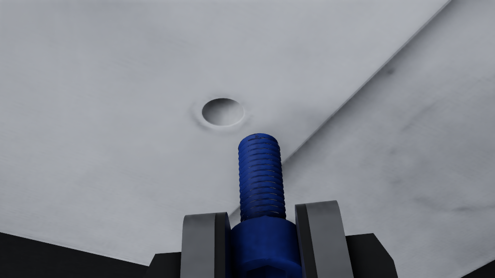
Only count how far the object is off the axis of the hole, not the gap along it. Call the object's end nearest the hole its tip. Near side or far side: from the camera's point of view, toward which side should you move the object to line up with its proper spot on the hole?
Far side

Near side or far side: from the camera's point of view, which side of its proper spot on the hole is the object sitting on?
Near side

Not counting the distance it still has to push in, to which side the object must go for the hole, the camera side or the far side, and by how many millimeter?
To the far side, 4.9 mm.

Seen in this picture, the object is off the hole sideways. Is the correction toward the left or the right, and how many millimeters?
Toward the left, 7.3 mm

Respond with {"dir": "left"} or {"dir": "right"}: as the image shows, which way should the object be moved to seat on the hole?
{"dir": "left"}

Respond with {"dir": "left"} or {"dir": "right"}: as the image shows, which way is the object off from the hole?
{"dir": "right"}
